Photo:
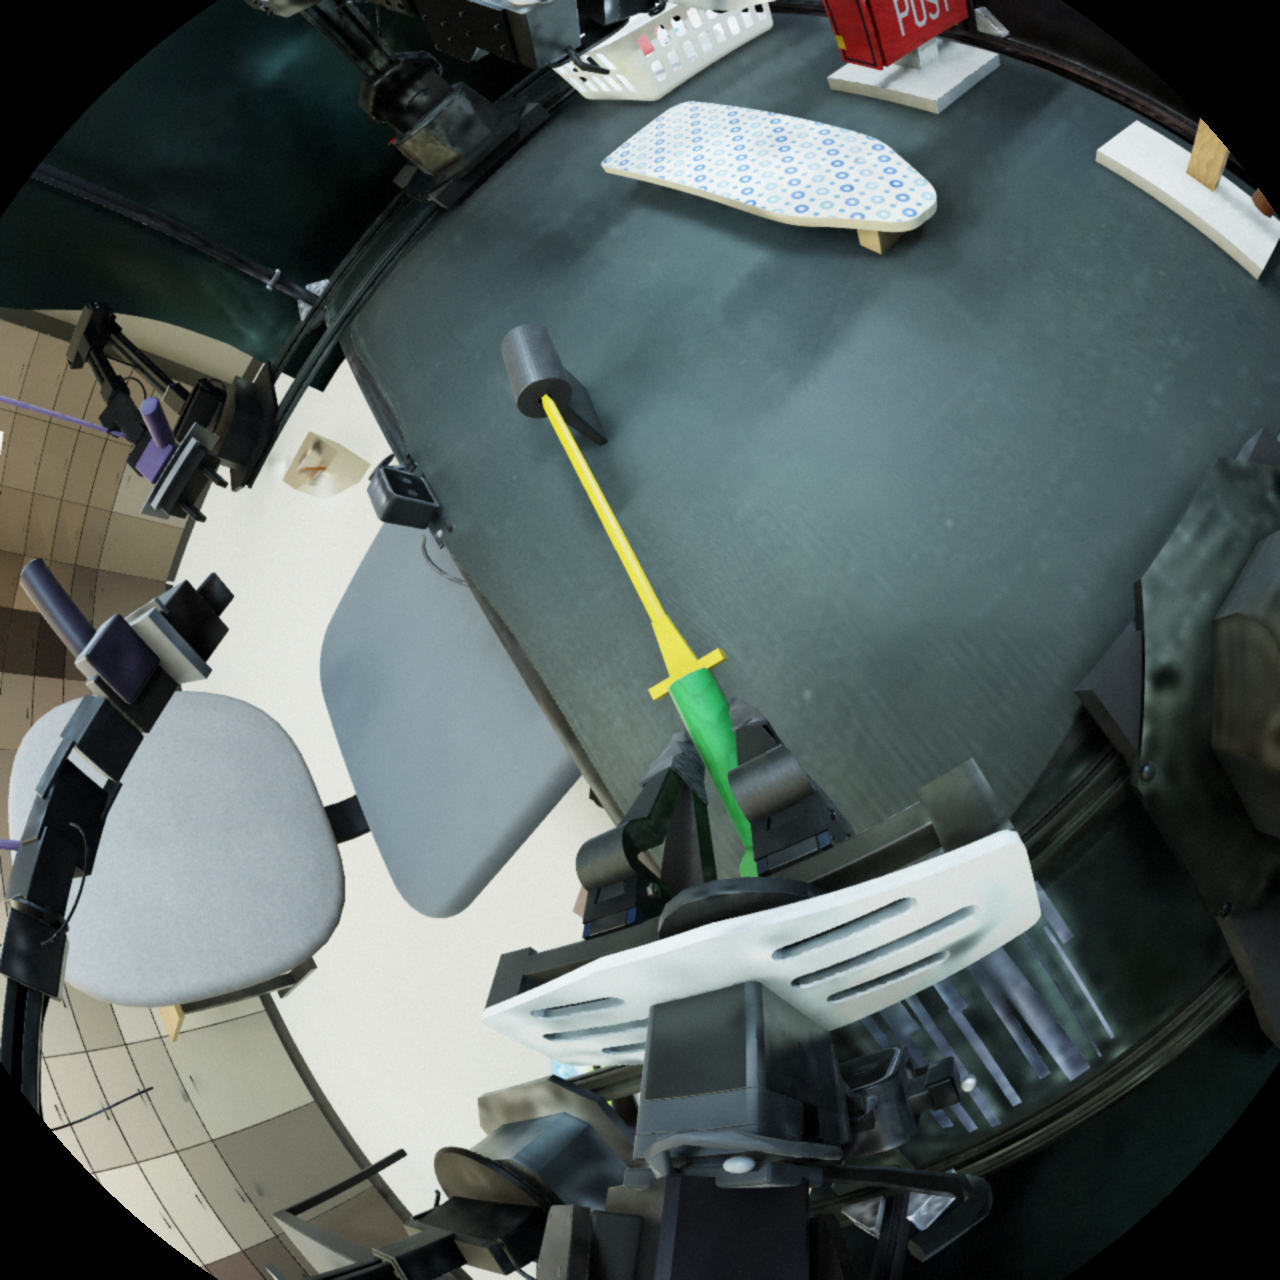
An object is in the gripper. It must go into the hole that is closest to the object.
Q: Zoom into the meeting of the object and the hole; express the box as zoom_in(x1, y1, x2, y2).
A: zoom_in(500, 350, 600, 450)
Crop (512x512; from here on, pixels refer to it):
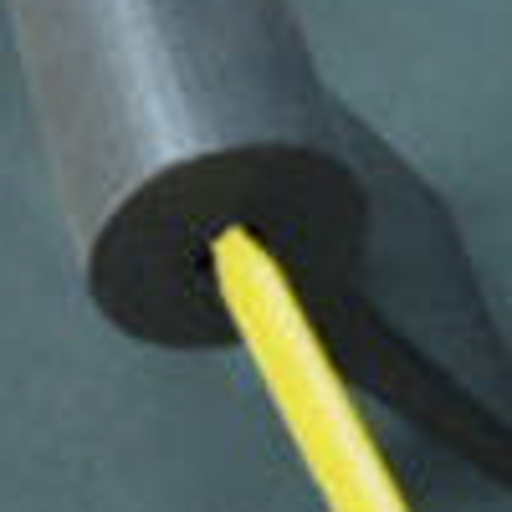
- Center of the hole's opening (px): [229, 250]
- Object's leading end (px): [225, 235]
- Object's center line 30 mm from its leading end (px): [321, 419]
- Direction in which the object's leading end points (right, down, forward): [-0.42, -0.86, 0.29]
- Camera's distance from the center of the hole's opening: 30.3 cm
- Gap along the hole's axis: 4.1 mm
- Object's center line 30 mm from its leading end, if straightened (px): [292, 435]
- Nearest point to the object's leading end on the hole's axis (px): [238, 275]
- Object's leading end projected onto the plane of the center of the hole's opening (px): [216, 210]

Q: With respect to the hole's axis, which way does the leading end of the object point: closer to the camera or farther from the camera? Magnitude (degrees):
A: Farther, 1°

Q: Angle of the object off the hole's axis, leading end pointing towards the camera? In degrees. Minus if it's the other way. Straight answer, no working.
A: -1

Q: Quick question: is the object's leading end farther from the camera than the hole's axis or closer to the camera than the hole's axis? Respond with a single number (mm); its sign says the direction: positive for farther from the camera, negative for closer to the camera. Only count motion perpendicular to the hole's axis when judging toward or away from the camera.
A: -6.7

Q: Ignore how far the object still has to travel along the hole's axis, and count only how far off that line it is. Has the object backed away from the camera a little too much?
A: No
